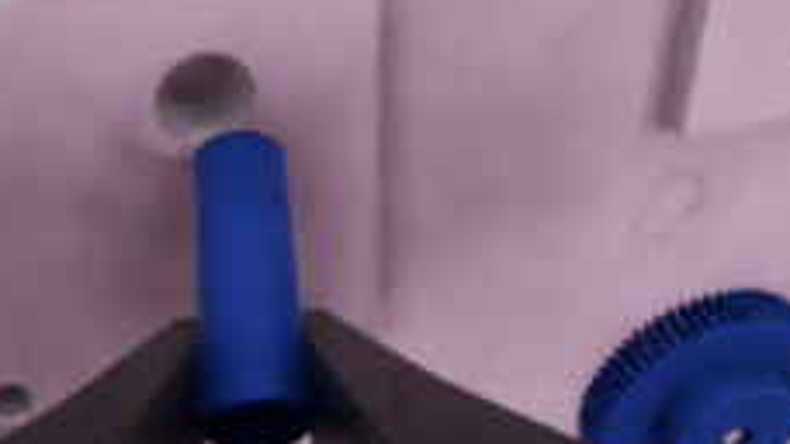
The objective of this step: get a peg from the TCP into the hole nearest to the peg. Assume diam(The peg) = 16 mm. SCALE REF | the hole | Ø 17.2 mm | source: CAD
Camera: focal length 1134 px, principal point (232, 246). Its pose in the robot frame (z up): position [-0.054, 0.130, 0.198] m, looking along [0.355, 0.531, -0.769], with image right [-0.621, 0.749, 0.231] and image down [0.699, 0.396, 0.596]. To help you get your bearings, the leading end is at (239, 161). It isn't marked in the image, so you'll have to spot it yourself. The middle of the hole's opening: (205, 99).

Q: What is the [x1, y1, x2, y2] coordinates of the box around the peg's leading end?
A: [192, 129, 287, 192]

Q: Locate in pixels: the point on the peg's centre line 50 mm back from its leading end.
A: (255, 428)

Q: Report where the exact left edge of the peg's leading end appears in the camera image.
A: (194, 171)

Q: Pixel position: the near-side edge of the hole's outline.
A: (187, 58)

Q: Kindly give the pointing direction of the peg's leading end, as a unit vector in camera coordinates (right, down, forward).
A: [-0.04, -0.80, 0.61]

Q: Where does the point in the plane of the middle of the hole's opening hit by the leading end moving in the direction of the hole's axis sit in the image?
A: (229, 139)

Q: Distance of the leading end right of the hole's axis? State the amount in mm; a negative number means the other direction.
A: 1.1

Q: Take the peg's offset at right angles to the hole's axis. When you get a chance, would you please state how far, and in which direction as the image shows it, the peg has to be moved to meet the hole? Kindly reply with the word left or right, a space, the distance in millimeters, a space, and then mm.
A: left 1.1 mm

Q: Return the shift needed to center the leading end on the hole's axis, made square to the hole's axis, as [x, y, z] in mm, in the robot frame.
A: [-3.8, -8.6, 0.0]

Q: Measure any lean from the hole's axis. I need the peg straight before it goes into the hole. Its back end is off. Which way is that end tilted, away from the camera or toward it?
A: Away from the camera.

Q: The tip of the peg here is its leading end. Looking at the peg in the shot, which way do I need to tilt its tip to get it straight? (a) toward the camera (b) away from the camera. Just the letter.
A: b

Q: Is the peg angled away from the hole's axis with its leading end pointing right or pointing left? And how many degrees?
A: right, 15 deg

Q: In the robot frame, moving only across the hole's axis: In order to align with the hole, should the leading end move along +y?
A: no

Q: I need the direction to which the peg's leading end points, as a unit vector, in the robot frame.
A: [-0.32, -0.02, -0.95]

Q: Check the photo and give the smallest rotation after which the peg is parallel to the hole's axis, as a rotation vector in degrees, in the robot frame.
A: [1, -18, 0]

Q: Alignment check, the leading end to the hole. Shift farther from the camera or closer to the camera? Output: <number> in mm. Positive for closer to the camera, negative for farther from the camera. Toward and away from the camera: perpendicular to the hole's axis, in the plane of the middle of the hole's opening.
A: 9.3

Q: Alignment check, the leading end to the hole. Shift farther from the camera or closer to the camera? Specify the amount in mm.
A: closer, 9.3 mm
